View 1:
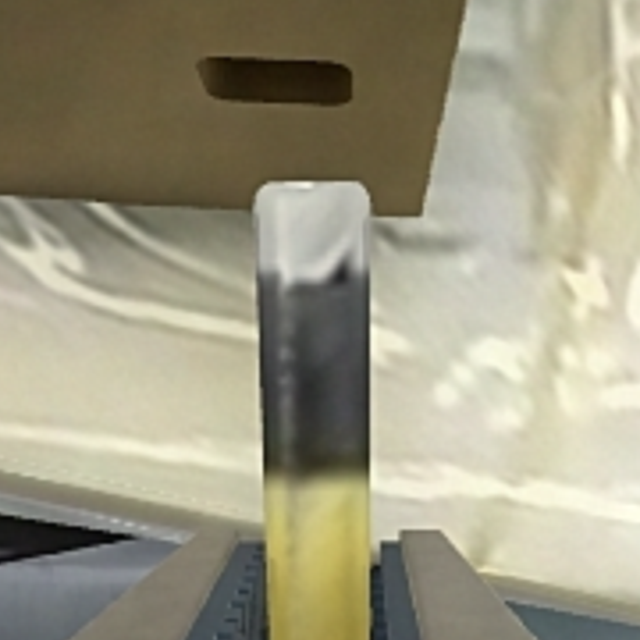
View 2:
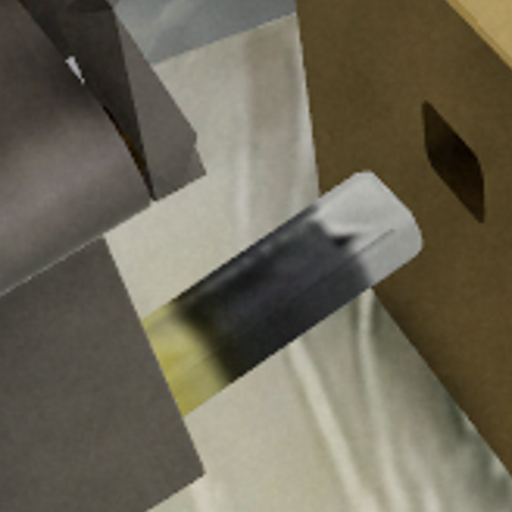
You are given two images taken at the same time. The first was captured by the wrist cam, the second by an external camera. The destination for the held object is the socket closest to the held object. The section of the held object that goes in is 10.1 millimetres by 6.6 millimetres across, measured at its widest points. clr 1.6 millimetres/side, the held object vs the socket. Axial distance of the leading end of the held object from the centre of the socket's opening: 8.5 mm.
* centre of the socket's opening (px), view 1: [276, 82]
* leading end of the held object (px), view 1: [312, 182]
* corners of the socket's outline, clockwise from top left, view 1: [191, 55], [352, 62], [353, 106], [209, 100]
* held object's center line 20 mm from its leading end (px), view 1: [317, 413]
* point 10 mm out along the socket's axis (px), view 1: [271, 201]
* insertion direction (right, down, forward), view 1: [0.05, -0.99, -0.09]
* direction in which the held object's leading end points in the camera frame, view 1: [-0.01, -0.95, -0.32]
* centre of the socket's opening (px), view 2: [453, 161]
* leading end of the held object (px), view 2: [398, 205]
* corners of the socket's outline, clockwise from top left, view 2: [421, 93], [482, 162], [486, 231], [426, 161]
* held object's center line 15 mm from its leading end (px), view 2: [280, 287]
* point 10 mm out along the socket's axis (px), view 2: [370, 196]
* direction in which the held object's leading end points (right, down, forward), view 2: [0.82, -0.55, 0.16]
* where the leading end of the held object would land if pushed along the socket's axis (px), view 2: [469, 176]
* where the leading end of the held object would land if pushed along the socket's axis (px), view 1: [317, 81]
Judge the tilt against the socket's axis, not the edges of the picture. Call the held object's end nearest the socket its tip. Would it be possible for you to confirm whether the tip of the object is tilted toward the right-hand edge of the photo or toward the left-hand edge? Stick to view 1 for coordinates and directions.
It is tilted toward the left-hand edge.
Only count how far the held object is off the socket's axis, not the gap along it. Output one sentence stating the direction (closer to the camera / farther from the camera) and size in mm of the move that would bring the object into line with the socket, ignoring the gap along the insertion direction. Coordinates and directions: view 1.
Move it 1 mm farther from the camera.
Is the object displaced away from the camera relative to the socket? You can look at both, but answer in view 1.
No
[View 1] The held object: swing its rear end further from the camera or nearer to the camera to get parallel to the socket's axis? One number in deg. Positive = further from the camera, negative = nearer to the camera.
-13.3
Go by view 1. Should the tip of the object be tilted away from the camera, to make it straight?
Yes
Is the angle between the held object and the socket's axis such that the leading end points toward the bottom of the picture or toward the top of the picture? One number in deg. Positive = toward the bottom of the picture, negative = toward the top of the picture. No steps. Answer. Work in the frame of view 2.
-11.8
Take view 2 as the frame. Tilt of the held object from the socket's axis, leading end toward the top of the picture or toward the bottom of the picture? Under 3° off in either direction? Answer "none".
up
